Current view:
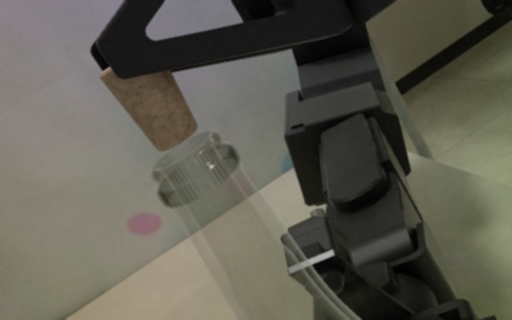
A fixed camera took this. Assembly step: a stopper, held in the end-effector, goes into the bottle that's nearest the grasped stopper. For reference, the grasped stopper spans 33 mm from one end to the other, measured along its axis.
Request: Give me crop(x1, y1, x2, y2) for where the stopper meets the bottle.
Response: crop(120, 30, 280, 190)
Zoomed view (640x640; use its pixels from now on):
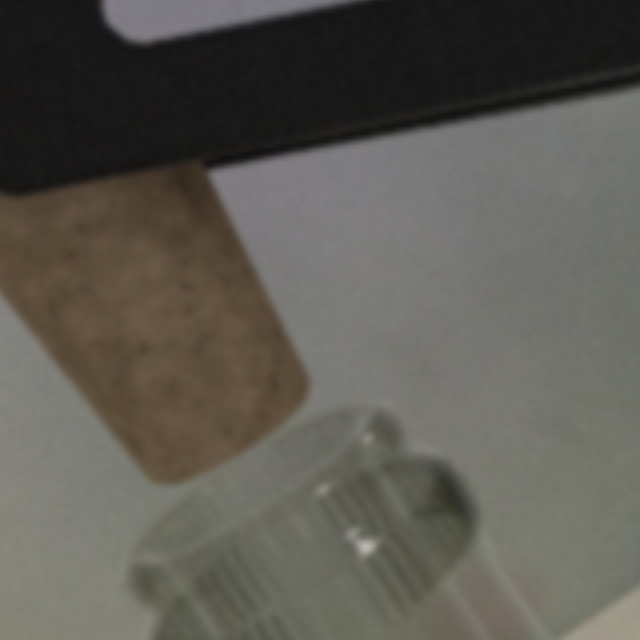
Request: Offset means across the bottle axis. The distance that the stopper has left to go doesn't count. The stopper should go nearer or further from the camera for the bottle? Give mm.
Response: Nearer, 6.8 mm.
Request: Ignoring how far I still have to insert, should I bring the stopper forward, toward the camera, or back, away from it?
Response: I should bring it forward.
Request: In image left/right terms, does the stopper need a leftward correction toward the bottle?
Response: Yes
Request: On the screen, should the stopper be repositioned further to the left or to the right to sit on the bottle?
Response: It should be repositioned further to the left.
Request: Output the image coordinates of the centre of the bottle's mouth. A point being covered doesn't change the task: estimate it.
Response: (250, 480)
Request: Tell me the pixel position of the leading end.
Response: (235, 437)
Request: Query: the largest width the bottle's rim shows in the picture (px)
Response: 256 px
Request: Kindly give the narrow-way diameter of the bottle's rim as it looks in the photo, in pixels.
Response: 53 px
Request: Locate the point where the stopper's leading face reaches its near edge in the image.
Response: (245, 453)
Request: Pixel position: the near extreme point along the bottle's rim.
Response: (265, 504)
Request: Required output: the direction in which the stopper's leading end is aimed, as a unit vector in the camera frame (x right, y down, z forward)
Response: [0.50, 0.82, 0.28]
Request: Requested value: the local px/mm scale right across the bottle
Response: 11.6
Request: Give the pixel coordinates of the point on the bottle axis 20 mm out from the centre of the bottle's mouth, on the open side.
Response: (122, 285)
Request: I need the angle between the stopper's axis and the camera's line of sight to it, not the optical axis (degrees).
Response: 79.3°
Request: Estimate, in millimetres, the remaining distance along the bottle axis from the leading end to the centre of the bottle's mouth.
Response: 2.6 mm
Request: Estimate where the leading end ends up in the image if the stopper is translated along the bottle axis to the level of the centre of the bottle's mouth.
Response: (250, 461)
